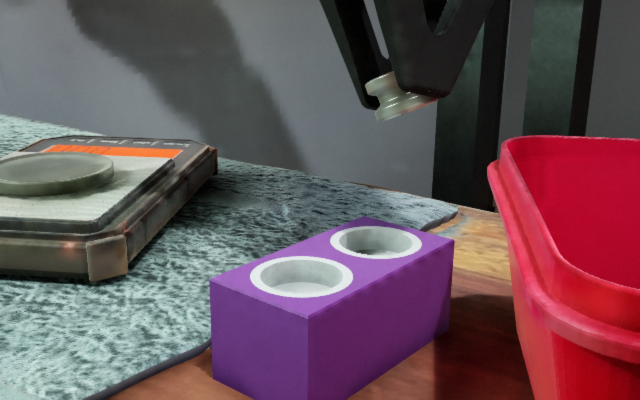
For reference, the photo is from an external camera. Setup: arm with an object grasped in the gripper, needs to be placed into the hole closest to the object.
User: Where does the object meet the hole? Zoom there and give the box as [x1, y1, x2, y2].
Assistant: [260, 40, 520, 300]
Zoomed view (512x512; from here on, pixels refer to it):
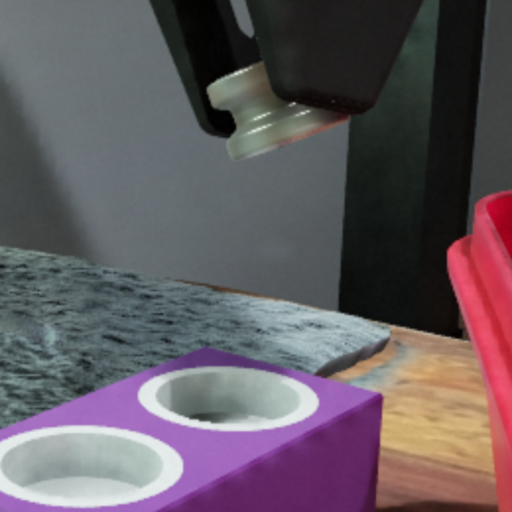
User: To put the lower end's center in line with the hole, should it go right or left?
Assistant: left
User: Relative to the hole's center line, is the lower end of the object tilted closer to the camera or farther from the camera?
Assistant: closer
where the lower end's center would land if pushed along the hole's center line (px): (278, 397)
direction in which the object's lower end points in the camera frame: [0.34, 0.94, 0.04]
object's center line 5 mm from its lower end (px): (278, 106)
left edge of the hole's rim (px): (155, 393)
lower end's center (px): (291, 141)
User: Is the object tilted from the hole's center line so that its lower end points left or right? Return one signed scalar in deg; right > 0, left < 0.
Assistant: 22
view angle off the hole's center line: 69°
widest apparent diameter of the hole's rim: 146 px
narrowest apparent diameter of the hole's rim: 51 px
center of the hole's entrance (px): (227, 396)
